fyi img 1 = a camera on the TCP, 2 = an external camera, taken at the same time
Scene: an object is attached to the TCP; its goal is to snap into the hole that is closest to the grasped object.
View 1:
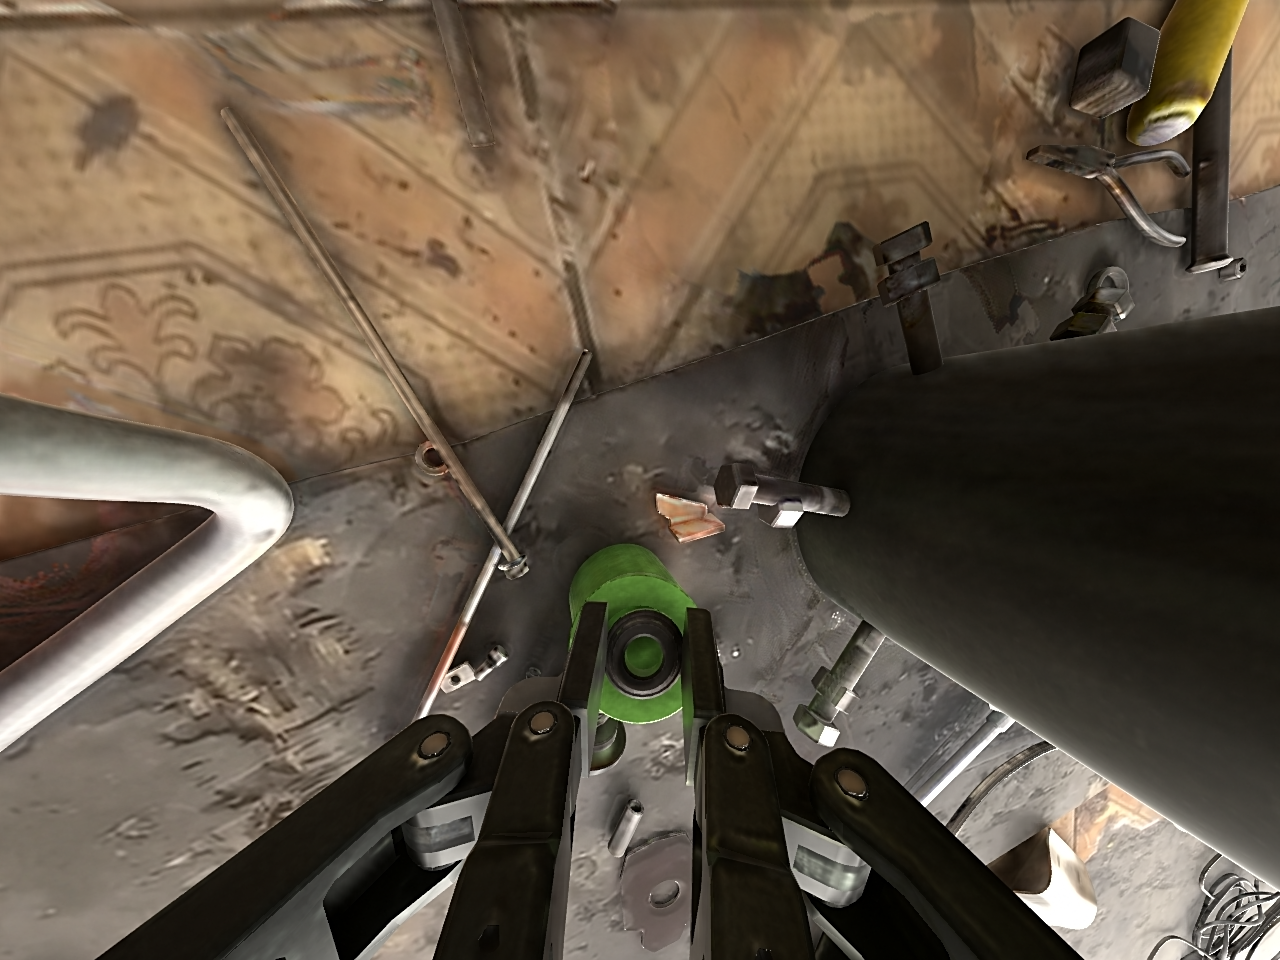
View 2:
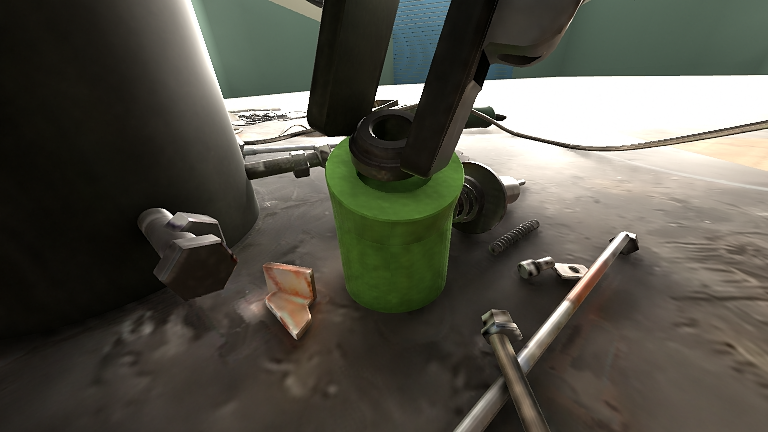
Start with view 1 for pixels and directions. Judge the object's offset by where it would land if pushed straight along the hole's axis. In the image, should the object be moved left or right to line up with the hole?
Left
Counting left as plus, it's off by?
-1.7 mm
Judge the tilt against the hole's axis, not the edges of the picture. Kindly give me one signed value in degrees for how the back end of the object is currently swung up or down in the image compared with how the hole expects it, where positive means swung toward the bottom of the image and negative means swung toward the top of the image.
-3°
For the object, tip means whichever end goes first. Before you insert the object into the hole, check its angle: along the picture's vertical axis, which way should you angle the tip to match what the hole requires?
Up
